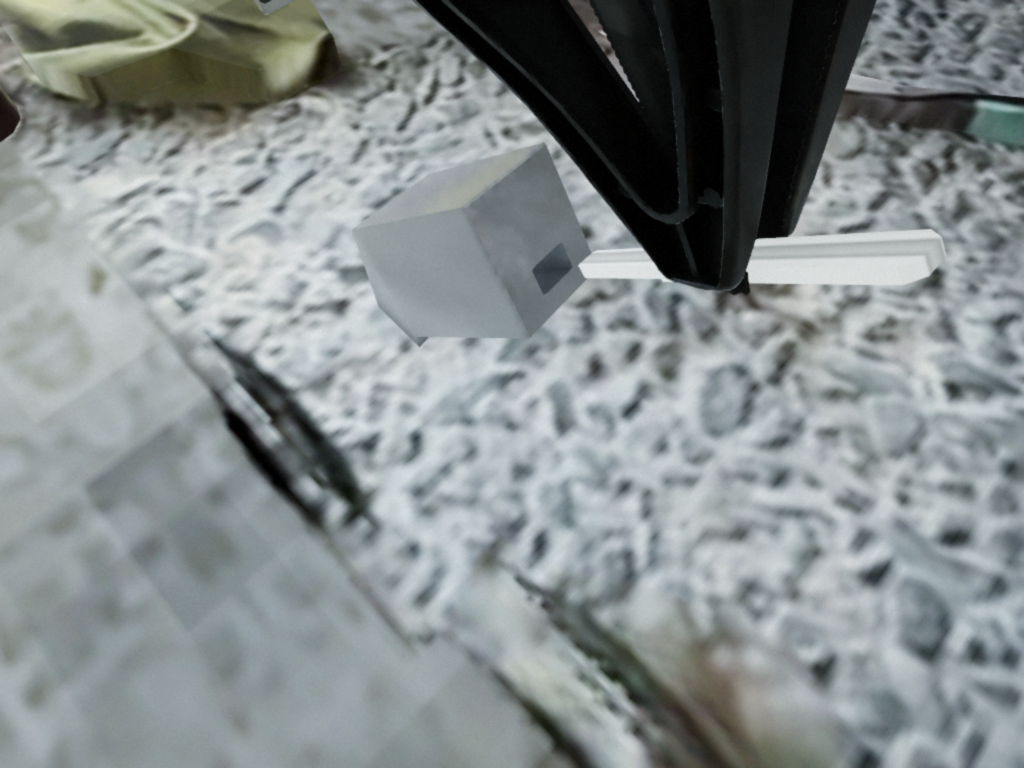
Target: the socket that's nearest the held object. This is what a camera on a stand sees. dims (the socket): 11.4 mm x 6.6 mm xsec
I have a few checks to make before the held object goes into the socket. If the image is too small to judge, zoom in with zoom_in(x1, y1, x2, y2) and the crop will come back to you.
zoom_in(460, 150, 700, 390)
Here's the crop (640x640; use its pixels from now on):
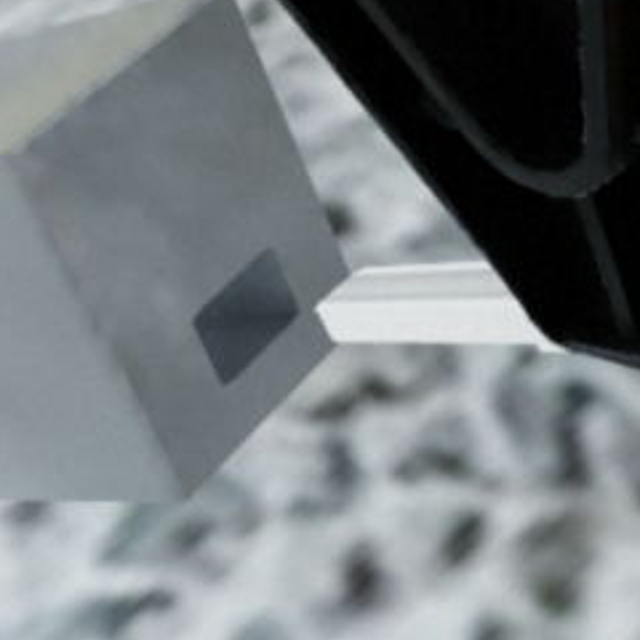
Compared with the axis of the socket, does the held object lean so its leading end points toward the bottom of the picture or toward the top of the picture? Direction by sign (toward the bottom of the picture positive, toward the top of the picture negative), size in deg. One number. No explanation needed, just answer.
-2
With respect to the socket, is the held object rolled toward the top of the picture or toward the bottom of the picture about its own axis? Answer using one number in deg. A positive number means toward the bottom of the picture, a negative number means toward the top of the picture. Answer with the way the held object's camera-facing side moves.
+2
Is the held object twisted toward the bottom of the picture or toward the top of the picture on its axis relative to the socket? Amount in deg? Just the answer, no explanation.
2° down
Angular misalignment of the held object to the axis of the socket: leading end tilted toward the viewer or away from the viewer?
Away
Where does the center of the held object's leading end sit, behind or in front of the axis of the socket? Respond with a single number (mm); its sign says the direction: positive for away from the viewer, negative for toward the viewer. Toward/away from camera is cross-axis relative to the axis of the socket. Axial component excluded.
-2.8
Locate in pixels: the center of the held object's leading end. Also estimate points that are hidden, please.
(343, 304)
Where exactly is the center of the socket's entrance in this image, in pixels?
(247, 316)
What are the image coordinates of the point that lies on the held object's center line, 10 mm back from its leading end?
(429, 302)
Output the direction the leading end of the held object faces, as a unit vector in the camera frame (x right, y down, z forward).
[-0.50, -0.14, 0.85]
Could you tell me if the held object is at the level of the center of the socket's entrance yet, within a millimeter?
No
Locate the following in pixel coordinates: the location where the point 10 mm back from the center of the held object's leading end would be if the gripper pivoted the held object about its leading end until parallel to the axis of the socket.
(453, 295)
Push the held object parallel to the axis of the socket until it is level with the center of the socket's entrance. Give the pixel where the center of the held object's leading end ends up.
(223, 315)
